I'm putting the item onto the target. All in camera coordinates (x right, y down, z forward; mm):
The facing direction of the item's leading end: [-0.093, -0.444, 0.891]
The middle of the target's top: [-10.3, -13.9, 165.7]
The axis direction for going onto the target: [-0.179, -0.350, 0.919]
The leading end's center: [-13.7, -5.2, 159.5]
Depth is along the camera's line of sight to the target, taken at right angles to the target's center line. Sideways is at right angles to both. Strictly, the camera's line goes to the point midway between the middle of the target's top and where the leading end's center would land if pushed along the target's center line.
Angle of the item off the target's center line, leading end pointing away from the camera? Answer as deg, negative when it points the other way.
-4

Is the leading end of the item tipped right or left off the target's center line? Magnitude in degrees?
6 degrees right

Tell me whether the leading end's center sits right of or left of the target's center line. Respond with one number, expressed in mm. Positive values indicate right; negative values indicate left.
-6.6

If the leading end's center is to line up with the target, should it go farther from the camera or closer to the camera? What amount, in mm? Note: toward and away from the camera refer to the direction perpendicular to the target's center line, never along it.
4.1 mm closer
